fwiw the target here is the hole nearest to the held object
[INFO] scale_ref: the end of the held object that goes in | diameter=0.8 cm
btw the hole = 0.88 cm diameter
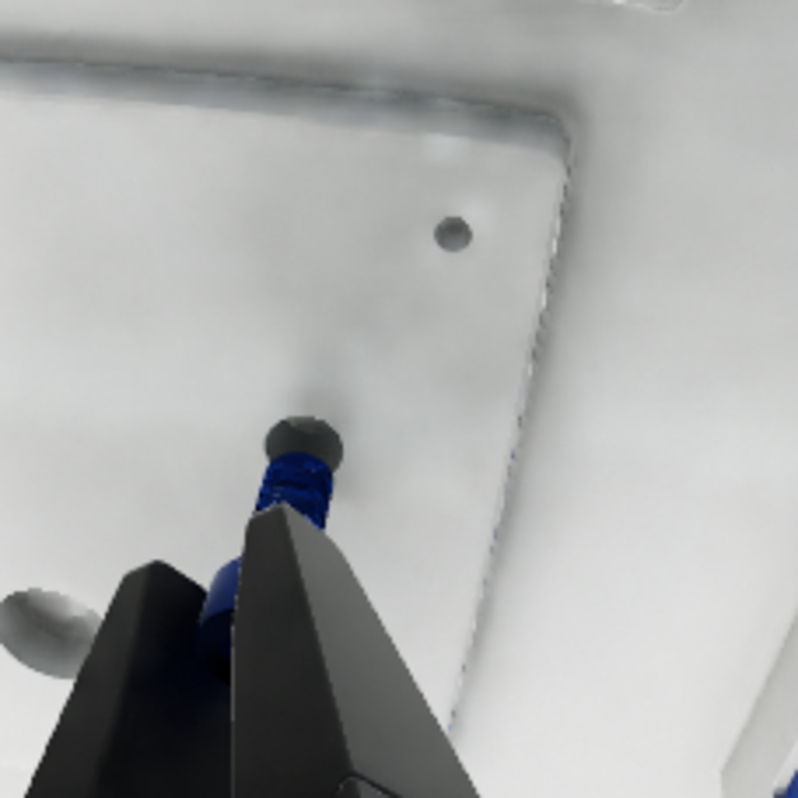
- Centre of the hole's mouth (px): (303, 449)
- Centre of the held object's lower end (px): (299, 477)
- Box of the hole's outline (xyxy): [265, 416, 342, 480]
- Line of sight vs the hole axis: 37 deg
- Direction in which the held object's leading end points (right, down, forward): [0.17, -0.59, 0.79]
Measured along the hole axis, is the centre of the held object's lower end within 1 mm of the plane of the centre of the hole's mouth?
Yes
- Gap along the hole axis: 0.5 mm
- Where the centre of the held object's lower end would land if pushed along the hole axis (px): (300, 475)
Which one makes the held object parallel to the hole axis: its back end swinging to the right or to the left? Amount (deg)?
0 deg
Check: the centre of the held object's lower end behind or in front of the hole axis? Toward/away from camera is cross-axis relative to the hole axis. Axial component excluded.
Behind
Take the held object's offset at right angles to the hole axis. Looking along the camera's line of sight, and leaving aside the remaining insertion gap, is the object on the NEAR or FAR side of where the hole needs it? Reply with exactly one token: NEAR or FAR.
FAR
